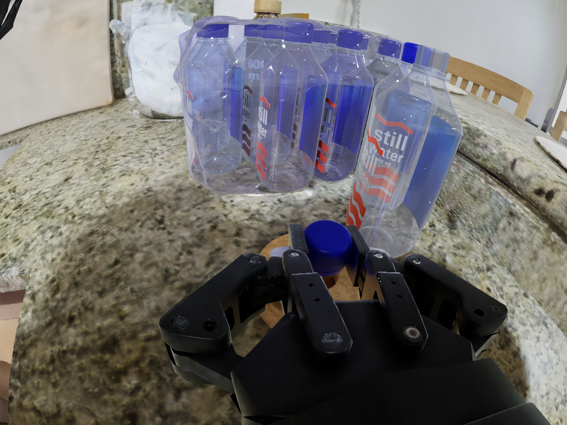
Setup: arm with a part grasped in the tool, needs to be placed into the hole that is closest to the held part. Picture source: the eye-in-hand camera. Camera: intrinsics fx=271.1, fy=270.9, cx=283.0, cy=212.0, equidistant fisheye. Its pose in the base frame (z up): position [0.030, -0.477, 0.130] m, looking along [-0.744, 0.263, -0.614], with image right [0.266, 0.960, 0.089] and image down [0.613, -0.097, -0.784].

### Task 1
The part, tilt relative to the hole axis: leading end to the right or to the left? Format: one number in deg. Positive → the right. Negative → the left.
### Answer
1

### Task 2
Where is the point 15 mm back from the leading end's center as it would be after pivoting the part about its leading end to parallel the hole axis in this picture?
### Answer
[327, 240]

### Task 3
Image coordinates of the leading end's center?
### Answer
[322, 257]

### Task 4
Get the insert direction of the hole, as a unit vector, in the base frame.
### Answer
[0.00, 0.00, -1.00]

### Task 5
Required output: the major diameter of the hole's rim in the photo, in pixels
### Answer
50

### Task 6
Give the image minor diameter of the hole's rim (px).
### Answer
38

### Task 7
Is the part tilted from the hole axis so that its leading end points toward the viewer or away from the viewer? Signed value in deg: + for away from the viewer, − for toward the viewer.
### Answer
3

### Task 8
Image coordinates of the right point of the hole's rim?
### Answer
[339, 276]

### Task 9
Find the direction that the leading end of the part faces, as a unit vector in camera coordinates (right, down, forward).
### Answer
[-0.06, 0.76, 0.65]

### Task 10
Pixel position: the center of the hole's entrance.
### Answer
[314, 270]

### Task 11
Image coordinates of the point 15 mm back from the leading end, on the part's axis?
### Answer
[326, 241]

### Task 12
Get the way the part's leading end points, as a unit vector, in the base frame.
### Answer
[-0.03, 0.04, -1.00]

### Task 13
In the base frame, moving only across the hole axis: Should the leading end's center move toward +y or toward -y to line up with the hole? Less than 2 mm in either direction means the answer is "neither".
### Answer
neither

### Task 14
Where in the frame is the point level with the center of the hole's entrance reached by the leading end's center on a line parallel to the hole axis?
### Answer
[317, 276]

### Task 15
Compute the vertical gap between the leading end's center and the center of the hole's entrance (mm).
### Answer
18

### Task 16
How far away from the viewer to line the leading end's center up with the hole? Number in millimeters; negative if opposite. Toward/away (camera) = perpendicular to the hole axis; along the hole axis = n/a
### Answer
4

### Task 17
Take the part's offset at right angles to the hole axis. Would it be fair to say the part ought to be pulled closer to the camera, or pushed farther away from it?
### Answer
pushed
